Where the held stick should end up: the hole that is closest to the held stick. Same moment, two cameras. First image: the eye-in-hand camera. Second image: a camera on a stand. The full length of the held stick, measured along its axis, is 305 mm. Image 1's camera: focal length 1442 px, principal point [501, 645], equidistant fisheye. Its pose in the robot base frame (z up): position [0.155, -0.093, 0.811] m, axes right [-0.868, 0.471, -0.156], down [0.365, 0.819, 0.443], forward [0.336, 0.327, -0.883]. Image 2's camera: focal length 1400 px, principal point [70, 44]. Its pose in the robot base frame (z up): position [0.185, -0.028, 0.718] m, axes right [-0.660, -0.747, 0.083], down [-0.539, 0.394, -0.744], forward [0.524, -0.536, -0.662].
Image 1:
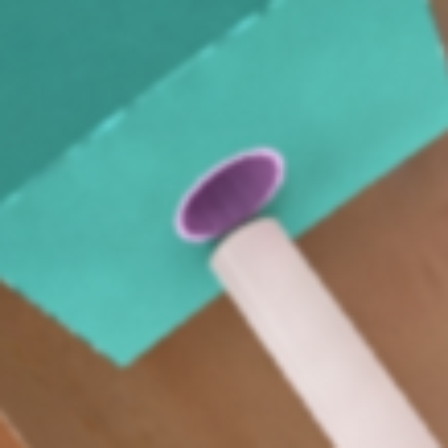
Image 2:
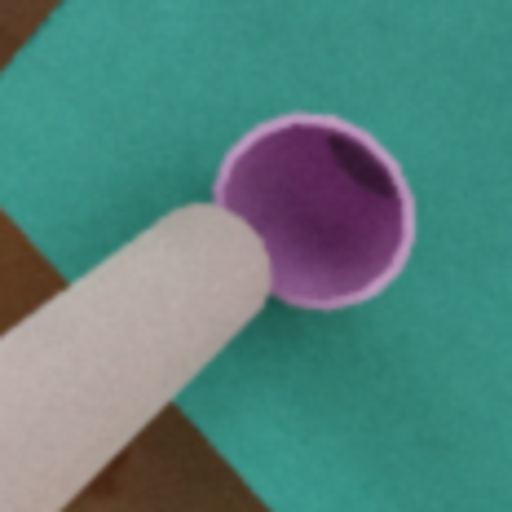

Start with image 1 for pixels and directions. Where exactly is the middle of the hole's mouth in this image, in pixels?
[230, 195]
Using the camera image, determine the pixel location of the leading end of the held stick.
[244, 244]
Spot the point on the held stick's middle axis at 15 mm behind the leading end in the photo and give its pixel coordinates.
[304, 327]
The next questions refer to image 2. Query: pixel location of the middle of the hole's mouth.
[310, 212]
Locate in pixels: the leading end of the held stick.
[210, 265]
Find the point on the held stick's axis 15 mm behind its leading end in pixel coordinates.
[133, 333]
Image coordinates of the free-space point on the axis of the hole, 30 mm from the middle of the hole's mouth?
[155, 364]
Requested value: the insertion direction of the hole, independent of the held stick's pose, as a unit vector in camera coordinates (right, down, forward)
[0.47, -0.21, 0.86]
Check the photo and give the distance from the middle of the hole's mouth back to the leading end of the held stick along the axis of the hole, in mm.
2.7
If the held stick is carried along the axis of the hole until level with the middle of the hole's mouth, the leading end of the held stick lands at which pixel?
[223, 254]
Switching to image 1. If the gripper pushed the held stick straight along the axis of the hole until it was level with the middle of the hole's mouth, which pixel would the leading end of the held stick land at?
[233, 230]
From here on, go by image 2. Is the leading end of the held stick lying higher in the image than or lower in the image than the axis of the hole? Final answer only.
Lower
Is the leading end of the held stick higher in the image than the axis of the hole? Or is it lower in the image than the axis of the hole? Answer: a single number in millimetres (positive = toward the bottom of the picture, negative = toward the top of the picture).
5.0
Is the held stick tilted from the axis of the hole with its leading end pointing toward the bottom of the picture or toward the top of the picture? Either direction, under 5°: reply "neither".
neither
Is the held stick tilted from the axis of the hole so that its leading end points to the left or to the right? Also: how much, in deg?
0°
